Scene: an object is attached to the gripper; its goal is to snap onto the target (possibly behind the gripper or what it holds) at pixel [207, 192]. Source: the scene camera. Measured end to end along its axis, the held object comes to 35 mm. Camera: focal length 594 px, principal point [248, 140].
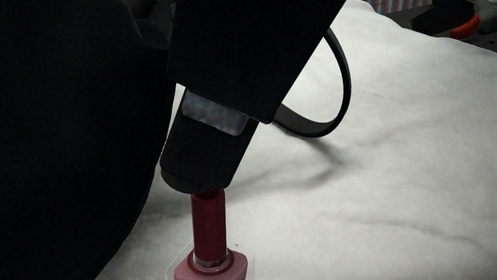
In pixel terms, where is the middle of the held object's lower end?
[185, 176]
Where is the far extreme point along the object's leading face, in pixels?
[185, 160]
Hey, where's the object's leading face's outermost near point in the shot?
[185, 194]
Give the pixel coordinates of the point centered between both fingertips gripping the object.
[202, 156]
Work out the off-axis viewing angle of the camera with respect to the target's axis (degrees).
54.1°
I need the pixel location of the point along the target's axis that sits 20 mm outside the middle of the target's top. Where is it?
[205, 144]
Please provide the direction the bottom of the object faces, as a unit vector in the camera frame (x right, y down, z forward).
[-0.33, 0.77, 0.55]
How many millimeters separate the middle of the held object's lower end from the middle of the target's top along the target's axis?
14 mm
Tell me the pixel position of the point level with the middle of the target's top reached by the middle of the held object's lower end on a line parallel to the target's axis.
[187, 211]
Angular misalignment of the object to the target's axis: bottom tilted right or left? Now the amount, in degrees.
left, 19.1°
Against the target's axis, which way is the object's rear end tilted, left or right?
right
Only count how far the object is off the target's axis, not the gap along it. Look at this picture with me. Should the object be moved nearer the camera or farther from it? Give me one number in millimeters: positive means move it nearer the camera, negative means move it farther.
-11 mm
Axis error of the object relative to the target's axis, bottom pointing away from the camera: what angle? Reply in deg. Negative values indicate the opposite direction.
6.7
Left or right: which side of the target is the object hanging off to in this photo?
left
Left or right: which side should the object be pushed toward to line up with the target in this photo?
right
